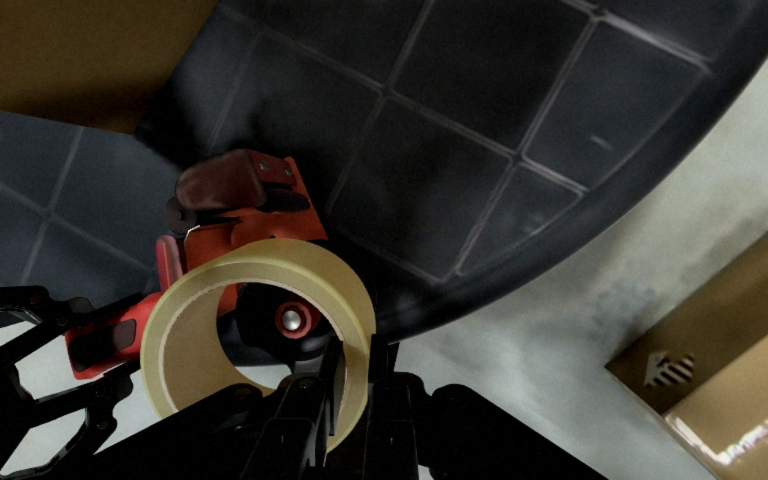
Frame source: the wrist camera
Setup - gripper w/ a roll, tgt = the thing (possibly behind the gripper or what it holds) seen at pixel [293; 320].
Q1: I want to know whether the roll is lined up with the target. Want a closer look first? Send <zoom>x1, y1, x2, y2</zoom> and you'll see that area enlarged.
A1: <zoom>100, 140, 410, 450</zoom>
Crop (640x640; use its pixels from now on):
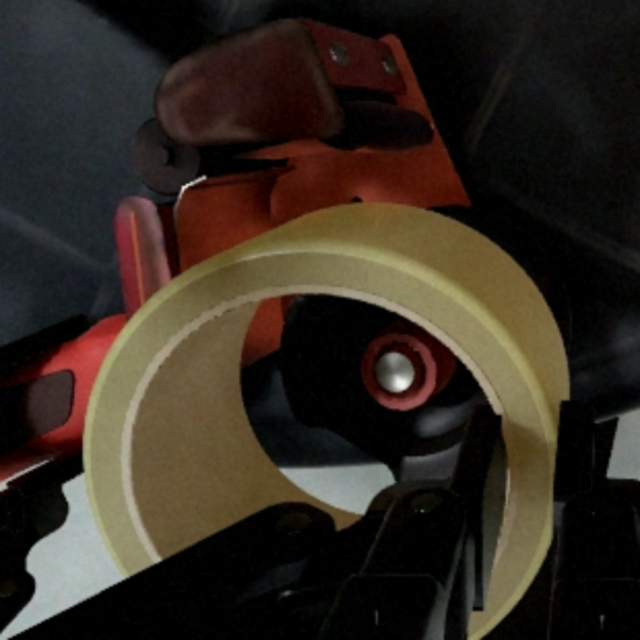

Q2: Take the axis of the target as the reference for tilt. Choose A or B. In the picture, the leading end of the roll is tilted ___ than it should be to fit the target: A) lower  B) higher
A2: B

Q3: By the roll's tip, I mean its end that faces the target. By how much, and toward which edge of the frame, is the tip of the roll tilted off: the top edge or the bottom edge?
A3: 4° toward the top edge

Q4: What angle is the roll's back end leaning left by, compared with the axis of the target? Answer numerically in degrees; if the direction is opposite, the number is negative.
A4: -7

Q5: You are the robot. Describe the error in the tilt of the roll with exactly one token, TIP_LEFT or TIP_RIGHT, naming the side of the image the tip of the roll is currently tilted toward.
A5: TIP_LEFT

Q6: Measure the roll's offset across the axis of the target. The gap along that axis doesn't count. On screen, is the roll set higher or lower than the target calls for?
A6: lower

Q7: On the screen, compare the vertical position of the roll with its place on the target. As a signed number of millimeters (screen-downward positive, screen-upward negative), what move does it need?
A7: -1.1 mm

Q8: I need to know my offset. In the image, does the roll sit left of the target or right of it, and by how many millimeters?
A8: Left of it, 1.2 mm

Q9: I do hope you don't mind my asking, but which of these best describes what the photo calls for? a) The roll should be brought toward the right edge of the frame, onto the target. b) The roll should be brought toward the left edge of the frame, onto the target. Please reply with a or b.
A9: a
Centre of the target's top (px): x=398, y=371
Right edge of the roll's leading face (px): x=568, y=383
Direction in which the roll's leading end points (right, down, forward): [0.01, -0.16, 0.99]
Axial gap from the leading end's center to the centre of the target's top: 7.4 mm
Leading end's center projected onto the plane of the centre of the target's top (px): x=394, y=375
